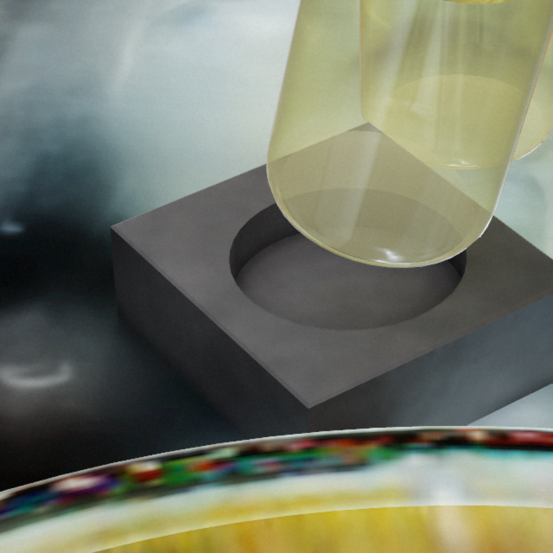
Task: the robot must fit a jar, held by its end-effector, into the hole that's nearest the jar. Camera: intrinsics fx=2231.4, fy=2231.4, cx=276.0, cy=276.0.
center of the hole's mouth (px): (347, 256)
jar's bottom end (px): (377, 195)
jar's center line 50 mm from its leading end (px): (416, 47)
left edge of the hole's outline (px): (229, 256)
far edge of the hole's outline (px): (348, 187)
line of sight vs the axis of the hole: 53°
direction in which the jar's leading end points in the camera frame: [-0.17, 0.71, 0.68]
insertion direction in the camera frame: [0.02, 0.80, 0.60]
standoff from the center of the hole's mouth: 12.6 mm
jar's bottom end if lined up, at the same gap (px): (347, 217)
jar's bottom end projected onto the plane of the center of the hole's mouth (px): (376, 234)
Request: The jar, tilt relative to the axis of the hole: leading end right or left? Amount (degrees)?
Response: left, 11°
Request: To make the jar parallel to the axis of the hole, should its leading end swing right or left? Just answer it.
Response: right
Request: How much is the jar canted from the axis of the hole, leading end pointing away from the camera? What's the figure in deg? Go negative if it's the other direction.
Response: 6
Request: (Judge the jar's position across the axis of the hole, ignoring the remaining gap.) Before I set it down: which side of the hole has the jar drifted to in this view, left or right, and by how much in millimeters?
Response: Right, 7.8 millimeters
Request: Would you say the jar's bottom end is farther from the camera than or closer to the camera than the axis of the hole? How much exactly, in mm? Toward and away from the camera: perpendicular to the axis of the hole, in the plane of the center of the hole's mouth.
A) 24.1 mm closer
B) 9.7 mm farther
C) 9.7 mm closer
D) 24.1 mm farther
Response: B
